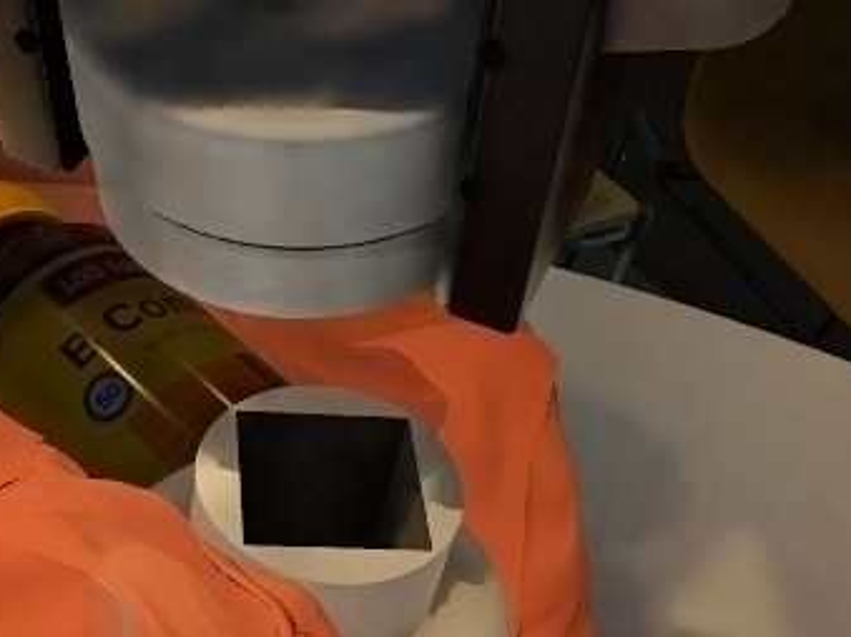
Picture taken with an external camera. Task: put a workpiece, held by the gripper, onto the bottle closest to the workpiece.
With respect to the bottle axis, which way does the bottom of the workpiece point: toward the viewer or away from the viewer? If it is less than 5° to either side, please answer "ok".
Away
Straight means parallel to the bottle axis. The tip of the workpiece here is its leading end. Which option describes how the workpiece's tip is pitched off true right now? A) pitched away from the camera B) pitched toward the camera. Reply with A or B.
A
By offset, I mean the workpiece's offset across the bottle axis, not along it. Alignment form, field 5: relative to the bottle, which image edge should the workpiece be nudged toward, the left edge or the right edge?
Right edge
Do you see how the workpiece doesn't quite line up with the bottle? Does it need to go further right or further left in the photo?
It needs to go further right.
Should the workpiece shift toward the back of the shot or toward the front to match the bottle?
Toward the front
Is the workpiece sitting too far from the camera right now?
Yes
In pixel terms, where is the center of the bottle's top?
[331, 477]
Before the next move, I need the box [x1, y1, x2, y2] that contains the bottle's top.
[194, 384, 462, 583]
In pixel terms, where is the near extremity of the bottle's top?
[314, 582]
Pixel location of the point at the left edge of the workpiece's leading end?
[103, 150]
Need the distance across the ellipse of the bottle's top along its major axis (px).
271
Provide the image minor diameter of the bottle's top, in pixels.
194
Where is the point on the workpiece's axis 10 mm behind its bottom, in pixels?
[302, 74]
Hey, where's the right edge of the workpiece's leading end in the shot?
[505, 190]
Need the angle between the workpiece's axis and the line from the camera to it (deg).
51
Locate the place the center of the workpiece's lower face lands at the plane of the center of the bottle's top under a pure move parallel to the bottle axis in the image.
[262, 429]
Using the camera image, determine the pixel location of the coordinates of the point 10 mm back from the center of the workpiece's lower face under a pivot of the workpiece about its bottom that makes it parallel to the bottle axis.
[317, 68]
